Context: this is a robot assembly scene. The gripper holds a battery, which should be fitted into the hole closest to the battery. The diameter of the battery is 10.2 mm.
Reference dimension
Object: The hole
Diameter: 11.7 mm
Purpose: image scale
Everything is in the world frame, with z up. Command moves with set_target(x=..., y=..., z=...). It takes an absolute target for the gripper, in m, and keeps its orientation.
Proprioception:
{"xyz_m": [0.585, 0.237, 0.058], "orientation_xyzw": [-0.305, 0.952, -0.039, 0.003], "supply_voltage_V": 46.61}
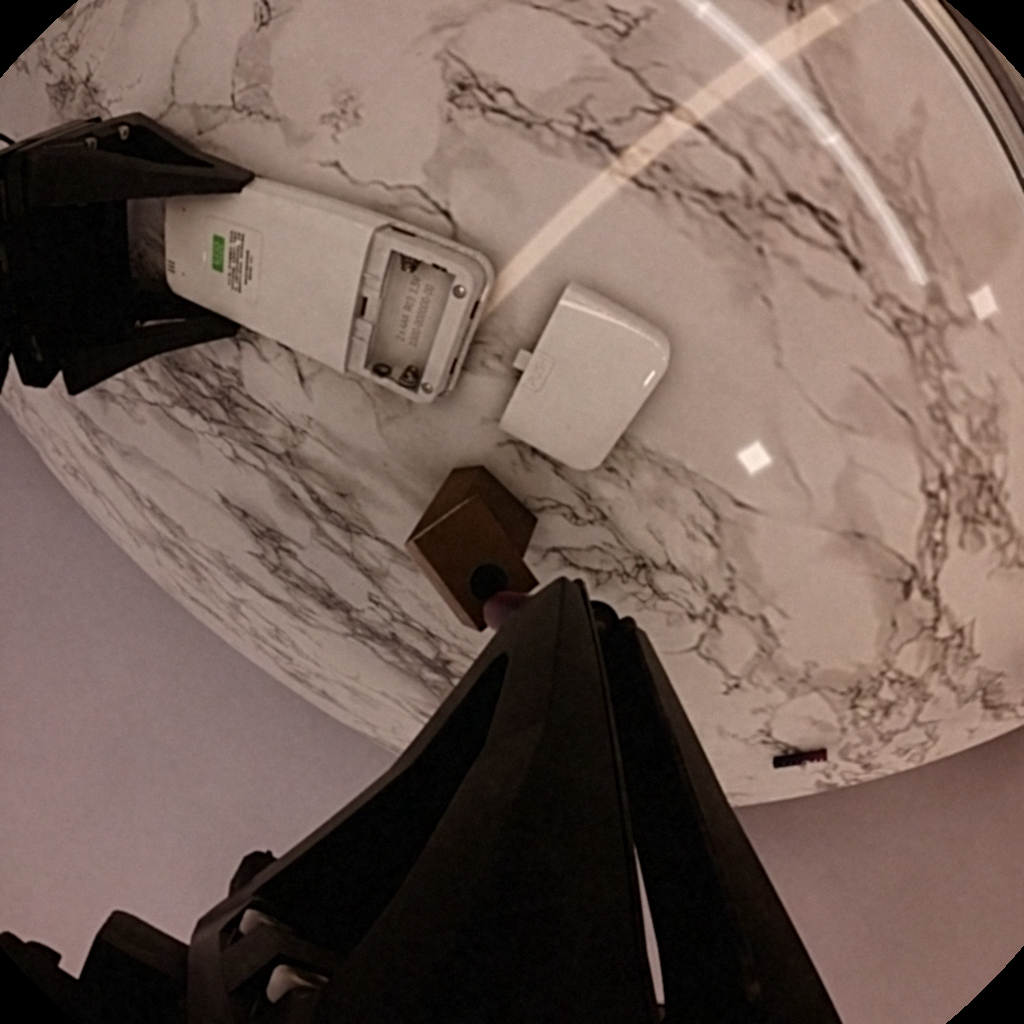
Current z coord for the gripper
0.058
